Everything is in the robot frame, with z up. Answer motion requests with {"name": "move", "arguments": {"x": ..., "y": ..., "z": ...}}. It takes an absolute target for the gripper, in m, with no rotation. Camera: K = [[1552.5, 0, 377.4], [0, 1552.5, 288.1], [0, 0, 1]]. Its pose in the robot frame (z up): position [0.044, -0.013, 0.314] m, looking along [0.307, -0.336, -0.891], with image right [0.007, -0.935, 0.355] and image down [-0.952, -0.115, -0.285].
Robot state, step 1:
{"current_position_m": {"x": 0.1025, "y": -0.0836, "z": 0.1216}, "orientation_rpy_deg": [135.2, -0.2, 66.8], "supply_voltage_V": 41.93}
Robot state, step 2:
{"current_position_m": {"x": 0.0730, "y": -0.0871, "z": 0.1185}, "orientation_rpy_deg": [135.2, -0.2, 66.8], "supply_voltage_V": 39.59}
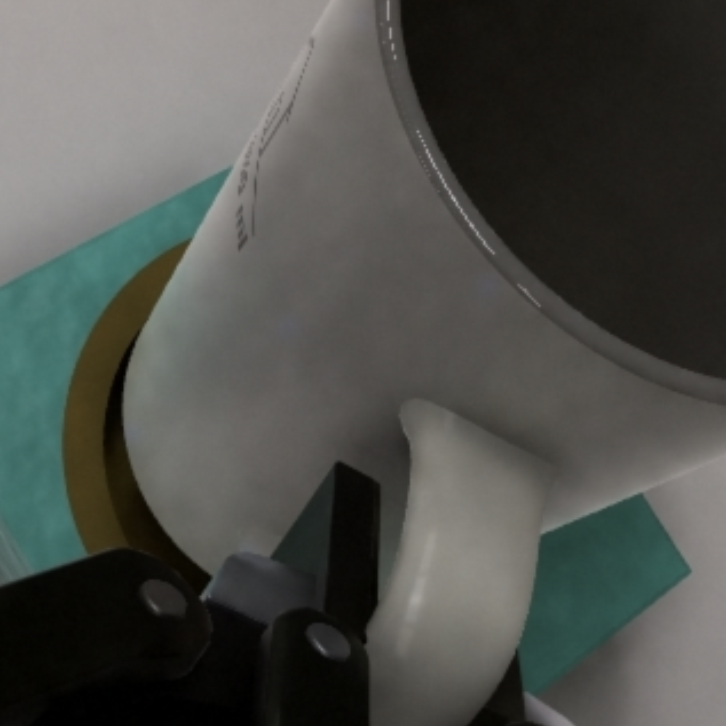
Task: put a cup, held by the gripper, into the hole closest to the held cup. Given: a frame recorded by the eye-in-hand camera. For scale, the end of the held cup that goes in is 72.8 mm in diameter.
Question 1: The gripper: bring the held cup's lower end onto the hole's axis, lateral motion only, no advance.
{"name": "move", "arguments": {"x": 0.0709, "y": -0.0901, "z": 0.1185}}
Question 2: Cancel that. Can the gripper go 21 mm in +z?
{"name": "move", "arguments": {"x": 0.0730, "y": -0.0871, "z": 0.1395}}
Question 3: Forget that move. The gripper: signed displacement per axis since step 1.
{"x": -0.0295, "y": -0.0035, "z": -0.0031}
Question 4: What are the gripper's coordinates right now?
{"x": 0.0730, "y": -0.0871, "z": 0.1185}
